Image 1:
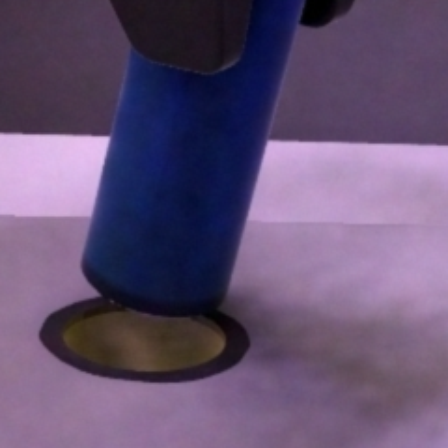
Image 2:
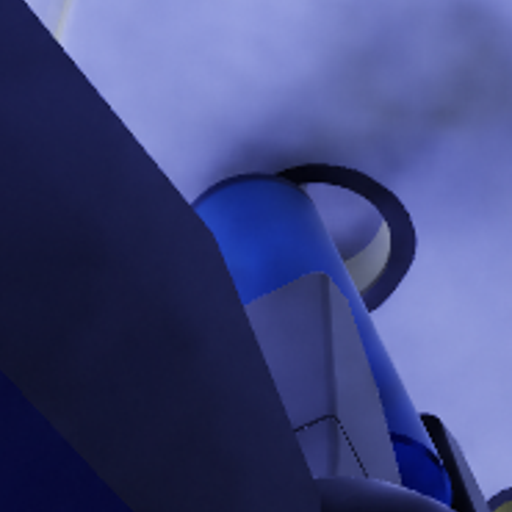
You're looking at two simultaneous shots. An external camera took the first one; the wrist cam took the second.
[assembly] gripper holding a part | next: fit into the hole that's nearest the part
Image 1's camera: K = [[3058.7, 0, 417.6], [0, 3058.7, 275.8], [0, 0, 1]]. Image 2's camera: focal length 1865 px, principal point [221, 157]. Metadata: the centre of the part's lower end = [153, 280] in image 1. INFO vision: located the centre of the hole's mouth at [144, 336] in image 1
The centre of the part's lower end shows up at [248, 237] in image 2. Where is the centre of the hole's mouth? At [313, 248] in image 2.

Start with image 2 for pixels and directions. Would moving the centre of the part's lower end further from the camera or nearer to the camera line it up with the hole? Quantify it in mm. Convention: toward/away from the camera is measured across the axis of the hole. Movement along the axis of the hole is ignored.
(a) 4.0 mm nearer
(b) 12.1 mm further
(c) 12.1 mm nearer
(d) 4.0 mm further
d
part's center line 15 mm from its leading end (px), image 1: [183, 159]
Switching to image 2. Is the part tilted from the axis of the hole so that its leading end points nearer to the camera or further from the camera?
further
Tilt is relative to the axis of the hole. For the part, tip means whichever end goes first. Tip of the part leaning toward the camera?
No
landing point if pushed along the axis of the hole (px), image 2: [247, 221]
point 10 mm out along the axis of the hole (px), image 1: [149, 248]
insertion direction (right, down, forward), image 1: [-0.08, 0.92, 0.39]
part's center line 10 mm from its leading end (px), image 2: [267, 282]
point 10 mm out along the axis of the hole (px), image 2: [318, 302]
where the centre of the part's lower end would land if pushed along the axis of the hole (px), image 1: [152, 305]
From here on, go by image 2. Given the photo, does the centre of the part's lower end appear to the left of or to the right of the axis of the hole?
left
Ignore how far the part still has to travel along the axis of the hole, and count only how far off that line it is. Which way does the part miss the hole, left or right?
left
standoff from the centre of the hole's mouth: 2.9 mm
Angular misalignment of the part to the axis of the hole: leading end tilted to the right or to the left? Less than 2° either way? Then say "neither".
left
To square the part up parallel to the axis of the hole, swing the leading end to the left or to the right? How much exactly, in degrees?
10° right
